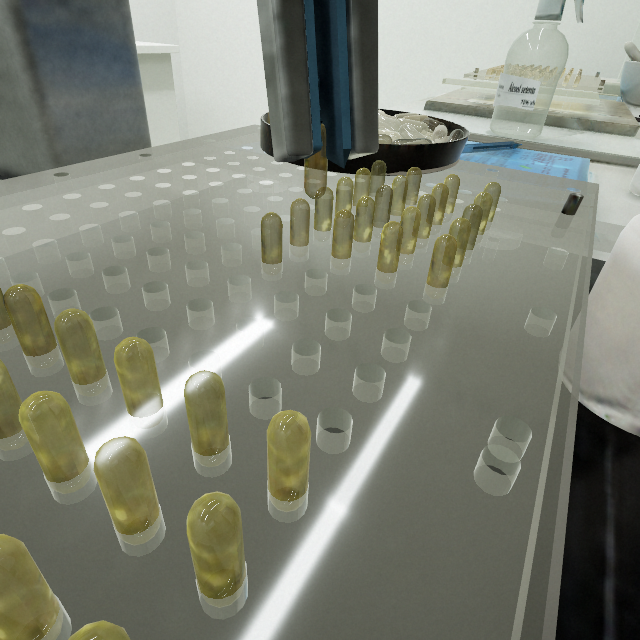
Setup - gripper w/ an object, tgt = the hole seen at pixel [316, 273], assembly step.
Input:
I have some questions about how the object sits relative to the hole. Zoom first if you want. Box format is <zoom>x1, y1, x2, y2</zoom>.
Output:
<zoom>230, 130, 420, 320</zoom>
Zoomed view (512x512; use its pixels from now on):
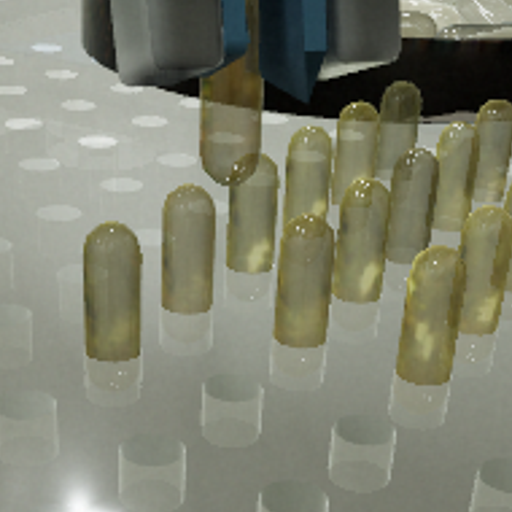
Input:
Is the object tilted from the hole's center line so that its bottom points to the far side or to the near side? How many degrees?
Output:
Near side, 3°
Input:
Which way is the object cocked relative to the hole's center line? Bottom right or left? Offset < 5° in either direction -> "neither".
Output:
neither
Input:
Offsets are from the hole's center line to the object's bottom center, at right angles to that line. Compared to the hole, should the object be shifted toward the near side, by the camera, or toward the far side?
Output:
Toward the near side, 8.5 mm.
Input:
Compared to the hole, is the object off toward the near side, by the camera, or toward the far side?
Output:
Toward the far side, 8.5 mm.
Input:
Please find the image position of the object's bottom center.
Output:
[229, 185]
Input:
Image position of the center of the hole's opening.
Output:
[232, 387]
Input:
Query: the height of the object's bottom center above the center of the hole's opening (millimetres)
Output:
18.8 mm
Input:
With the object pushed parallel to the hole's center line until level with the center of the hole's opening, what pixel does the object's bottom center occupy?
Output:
[221, 351]
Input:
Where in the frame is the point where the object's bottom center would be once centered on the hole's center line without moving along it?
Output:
[242, 214]
